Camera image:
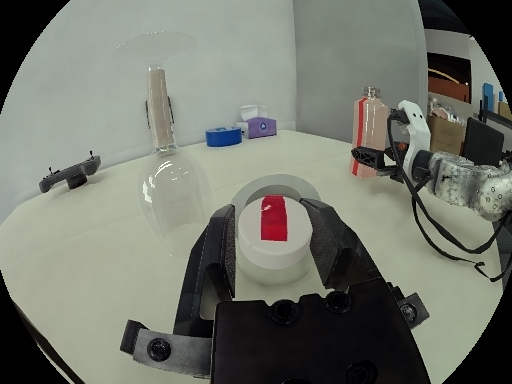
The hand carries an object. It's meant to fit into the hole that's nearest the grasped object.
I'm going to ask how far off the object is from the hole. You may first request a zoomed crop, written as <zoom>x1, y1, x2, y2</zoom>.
<zoom>190, 160, 400, 370</zoom>
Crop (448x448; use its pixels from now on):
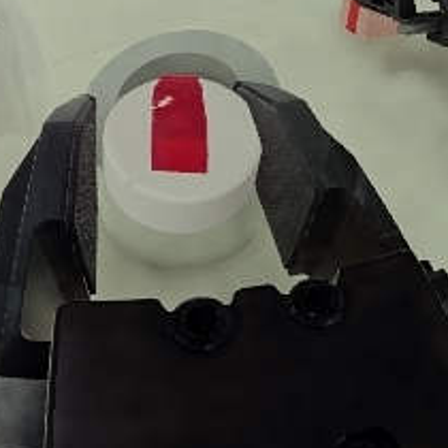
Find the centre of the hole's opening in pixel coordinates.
(177, 97)
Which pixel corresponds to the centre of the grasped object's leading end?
(180, 163)
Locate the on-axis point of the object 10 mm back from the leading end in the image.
(182, 141)
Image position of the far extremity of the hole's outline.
(165, 54)
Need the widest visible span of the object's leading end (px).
152 px
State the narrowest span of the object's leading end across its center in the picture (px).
126 px
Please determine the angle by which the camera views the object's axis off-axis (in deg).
33.6°
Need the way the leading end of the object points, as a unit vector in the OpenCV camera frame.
[0.03, 0.74, 0.68]
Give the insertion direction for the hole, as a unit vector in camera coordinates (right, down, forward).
[0.22, 0.68, 0.70]
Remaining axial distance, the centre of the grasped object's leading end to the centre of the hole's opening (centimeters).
0.66 cm
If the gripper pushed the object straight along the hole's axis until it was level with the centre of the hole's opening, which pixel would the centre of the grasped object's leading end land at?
(184, 175)
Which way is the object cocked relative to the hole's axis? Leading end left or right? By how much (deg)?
Left, 11.6°
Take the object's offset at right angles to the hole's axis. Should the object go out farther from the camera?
Yes
